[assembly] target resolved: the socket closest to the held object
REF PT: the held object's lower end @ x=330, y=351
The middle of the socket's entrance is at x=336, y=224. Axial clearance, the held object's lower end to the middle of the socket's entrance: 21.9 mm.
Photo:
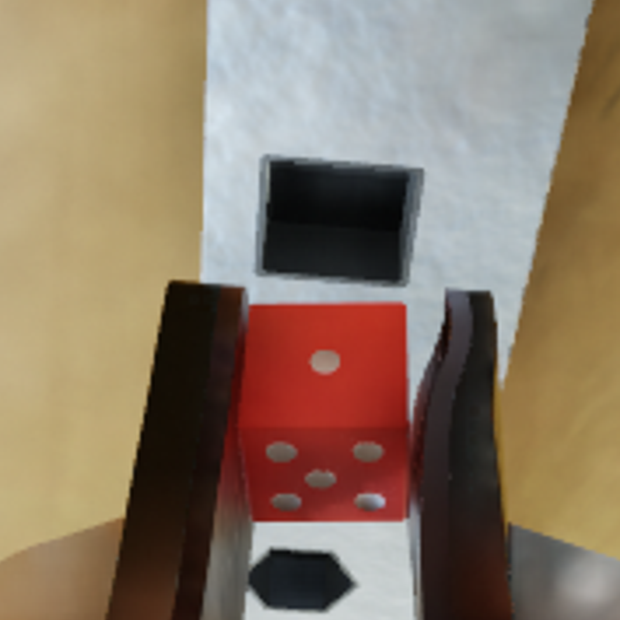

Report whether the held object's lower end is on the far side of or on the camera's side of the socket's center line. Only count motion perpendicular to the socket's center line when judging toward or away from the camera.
Camera's side
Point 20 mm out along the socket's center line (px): x=330, y=360
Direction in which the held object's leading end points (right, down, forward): [0.01, -0.72, 0.69]
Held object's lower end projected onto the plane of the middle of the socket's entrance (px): x=337, y=201
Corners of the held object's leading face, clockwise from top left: x=247, y=300, x=407, y=299, x=406, y=399, x=258, y=400
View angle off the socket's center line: 40°
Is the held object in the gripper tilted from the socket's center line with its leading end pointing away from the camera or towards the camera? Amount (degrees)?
Towards, 4°
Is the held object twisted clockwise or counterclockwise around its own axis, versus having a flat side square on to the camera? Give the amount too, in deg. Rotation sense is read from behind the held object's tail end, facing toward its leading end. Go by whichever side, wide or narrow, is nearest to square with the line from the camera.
Counterclockwise, 3°
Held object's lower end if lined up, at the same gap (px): x=329, y=374
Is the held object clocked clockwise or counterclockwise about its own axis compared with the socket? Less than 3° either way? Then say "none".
Counterclockwise
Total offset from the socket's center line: 3.1 mm
